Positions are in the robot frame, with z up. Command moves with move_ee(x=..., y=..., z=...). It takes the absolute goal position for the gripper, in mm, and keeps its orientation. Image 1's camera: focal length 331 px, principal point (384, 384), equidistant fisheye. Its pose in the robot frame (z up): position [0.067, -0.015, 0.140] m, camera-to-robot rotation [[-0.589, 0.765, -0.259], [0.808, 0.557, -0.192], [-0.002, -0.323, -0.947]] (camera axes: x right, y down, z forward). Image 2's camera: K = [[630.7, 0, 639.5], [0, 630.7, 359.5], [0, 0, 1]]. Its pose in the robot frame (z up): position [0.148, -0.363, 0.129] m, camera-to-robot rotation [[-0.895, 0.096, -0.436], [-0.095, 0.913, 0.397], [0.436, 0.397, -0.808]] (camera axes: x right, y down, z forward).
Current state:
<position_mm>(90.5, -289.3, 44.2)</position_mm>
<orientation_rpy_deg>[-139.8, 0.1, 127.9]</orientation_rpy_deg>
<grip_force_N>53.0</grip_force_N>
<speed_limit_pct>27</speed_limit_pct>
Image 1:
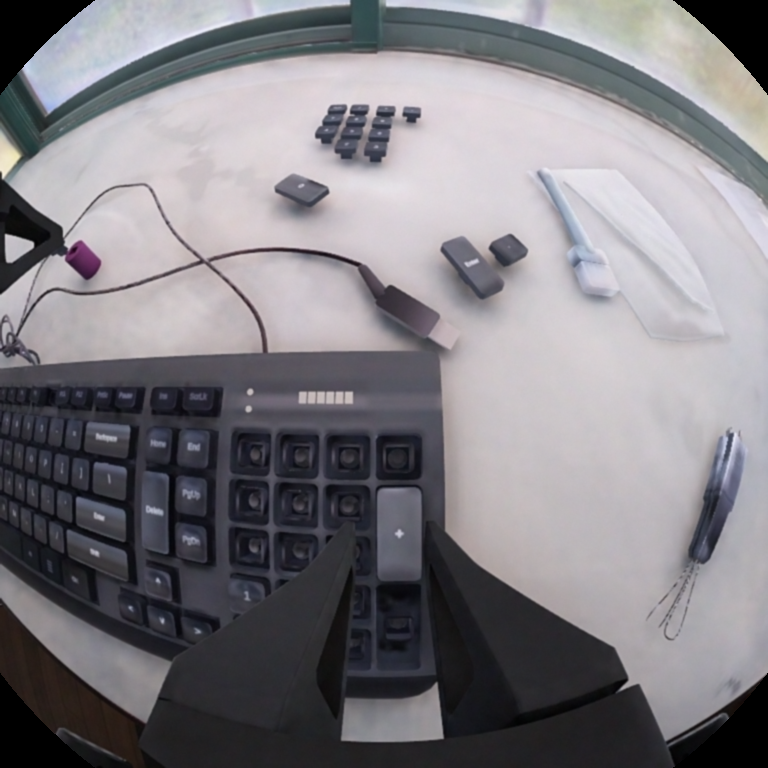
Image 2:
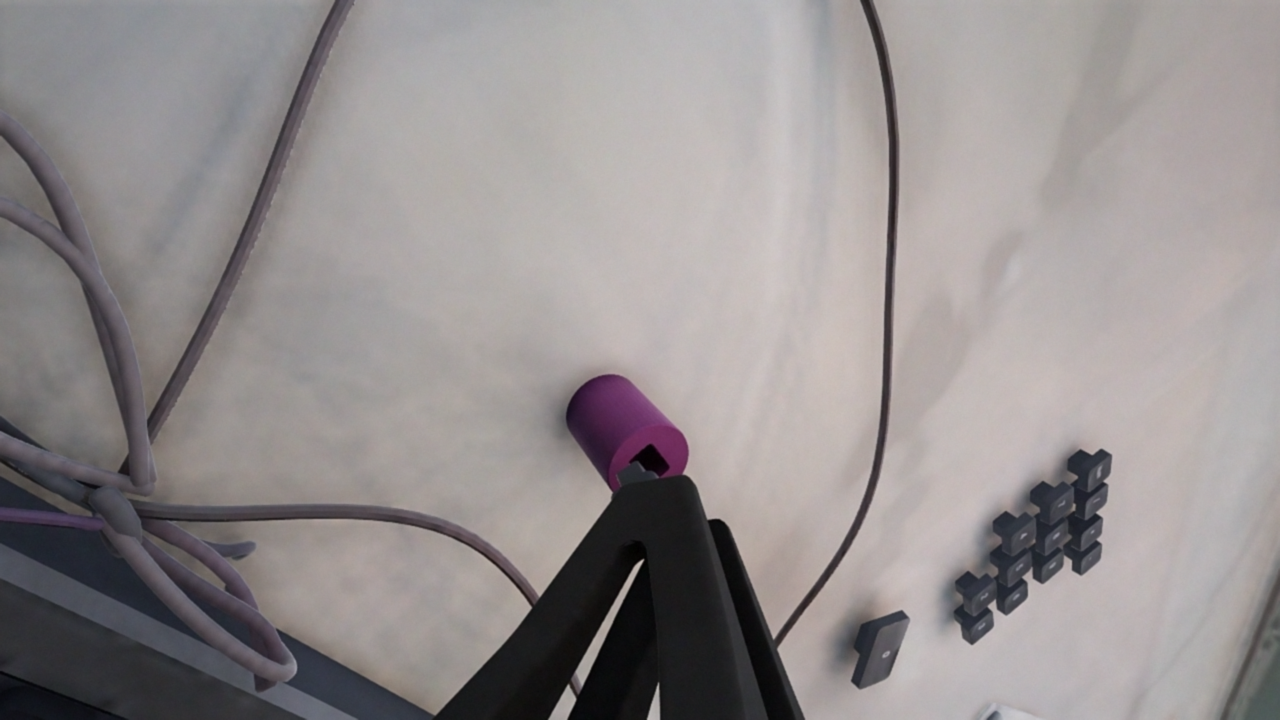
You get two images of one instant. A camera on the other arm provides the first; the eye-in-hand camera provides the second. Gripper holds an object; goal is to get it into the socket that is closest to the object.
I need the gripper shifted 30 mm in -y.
move_ee(x=90.5, y=-319.3, z=44.2)
